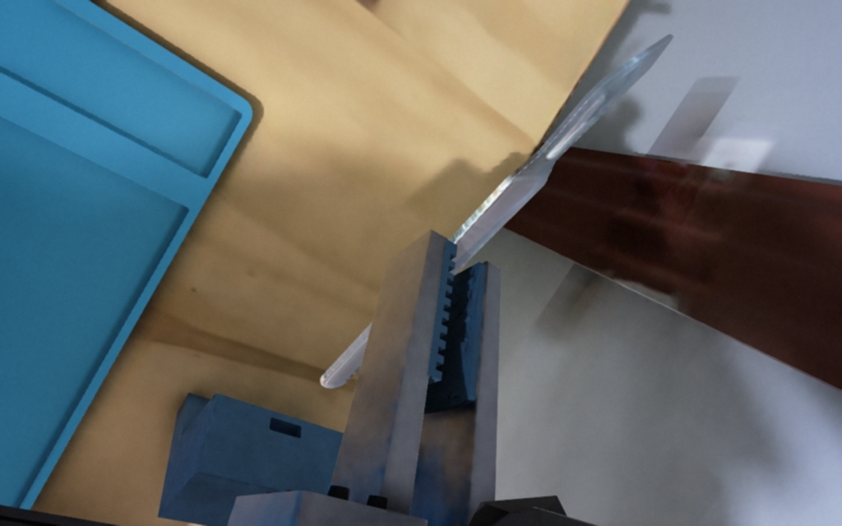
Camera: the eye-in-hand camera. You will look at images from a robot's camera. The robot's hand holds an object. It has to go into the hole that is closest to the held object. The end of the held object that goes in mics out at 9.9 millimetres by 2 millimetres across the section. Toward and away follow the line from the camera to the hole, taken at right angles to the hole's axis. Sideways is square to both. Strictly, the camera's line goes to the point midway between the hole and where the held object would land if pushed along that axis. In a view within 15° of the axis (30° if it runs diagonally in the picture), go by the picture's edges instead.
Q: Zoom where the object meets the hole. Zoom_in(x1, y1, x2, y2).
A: zoom_in(240, 300, 420, 480)
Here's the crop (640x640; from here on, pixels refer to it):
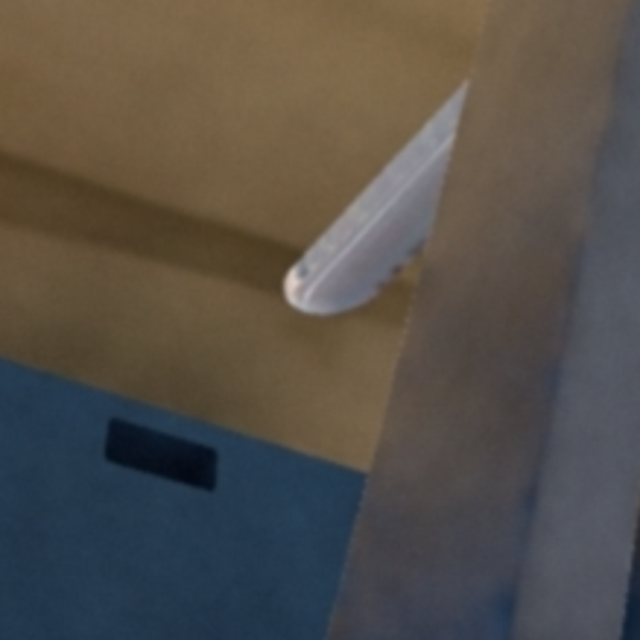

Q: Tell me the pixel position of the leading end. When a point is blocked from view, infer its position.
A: [308, 306]

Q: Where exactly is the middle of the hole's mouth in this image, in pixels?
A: [162, 454]

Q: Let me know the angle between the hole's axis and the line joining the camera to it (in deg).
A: 43

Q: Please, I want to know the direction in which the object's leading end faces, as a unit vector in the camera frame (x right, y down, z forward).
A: [-0.60, 0.64, 0.48]

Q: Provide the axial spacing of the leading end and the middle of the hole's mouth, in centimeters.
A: 2.3

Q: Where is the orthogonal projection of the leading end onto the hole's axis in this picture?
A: [276, 332]

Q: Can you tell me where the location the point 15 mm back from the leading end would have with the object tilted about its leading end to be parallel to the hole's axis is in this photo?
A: [386, 222]

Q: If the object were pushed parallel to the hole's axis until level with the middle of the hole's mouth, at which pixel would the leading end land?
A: [195, 425]

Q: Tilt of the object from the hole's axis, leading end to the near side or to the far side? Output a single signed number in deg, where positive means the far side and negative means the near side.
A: 6

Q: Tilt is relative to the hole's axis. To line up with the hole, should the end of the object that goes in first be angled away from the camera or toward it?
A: toward

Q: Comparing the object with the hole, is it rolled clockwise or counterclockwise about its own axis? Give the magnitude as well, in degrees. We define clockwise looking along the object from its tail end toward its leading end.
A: 8° counterclockwise

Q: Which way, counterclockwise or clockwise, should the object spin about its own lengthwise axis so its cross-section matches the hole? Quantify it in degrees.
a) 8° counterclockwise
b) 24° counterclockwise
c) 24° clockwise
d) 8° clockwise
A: d

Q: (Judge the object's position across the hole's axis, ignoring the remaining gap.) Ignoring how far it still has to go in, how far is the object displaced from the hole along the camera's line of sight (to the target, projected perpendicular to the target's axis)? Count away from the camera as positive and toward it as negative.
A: +6 mm

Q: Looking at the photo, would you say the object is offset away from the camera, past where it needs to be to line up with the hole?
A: Yes
